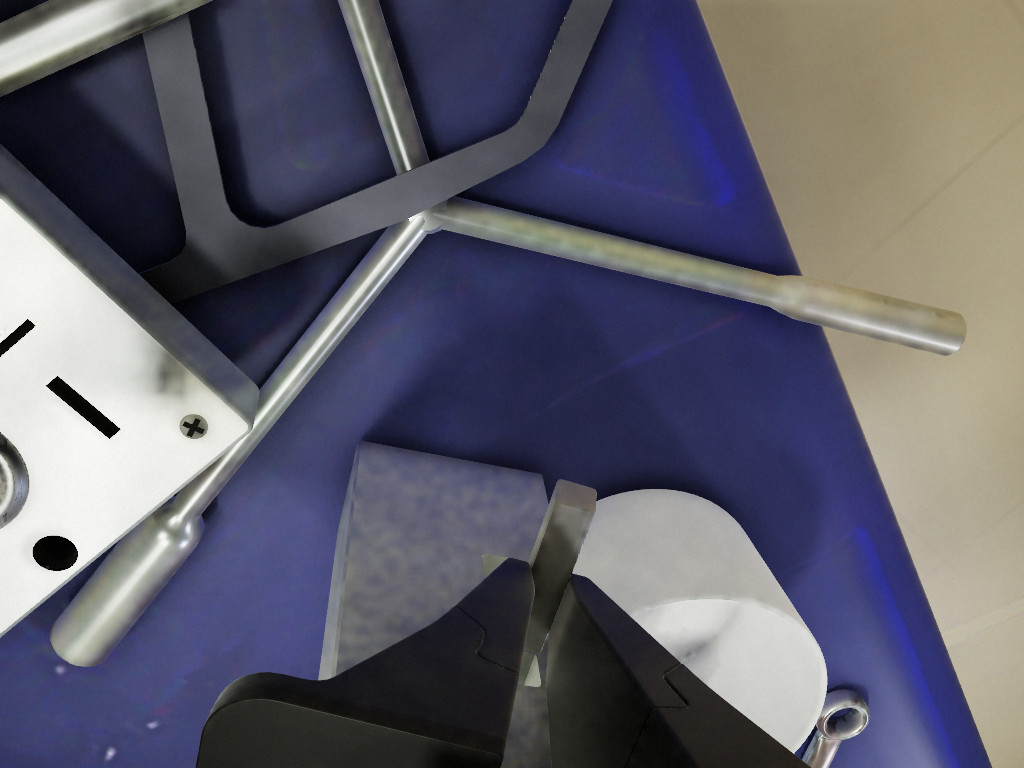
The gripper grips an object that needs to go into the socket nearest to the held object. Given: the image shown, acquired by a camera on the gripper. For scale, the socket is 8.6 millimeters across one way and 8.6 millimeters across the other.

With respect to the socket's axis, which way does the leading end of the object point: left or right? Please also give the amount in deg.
left, 1°
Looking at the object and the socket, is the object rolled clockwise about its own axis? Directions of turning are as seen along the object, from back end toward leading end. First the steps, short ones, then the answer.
Across its leading end, its midline runs from (505, 631) to (542, 641)
Matched to the socket, that would run from (505, 633) to (542, 639)
So it's rolled about 11° clockwise
=> yes
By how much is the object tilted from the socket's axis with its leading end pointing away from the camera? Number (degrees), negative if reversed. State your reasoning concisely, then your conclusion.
If it were straight, the object would be seen about 52° from end-on
It's seen about 48° from end-on
Its back end leans 52 - 48 = 4° closer to the camera, so its leading end points farther from the camera
=> 4
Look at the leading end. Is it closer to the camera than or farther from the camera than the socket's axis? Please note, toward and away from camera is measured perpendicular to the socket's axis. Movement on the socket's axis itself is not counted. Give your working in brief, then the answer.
Leading end at (523, 636), socket at (516, 666)
Gap along the axis ≈ 3.8 mm
Pushed straight in, it lands at (518, 652)
Its miss has a component of 14.7 px farther from the camera
Scale that way ≈ 3.66 px/mm
Offset = 14.7 / 3.66 = 4.0 mm
=> farther
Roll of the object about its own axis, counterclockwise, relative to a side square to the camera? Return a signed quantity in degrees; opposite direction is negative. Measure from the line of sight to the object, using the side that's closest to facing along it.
9
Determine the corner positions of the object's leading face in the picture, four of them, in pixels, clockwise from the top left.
(507, 618), (543, 628), (540, 655), (503, 644)
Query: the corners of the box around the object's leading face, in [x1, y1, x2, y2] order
[503, 618, 543, 655]
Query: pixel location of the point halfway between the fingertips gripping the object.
(546, 584)
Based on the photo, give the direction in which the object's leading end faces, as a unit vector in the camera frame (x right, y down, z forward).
[-0.26, 0.84, 0.48]
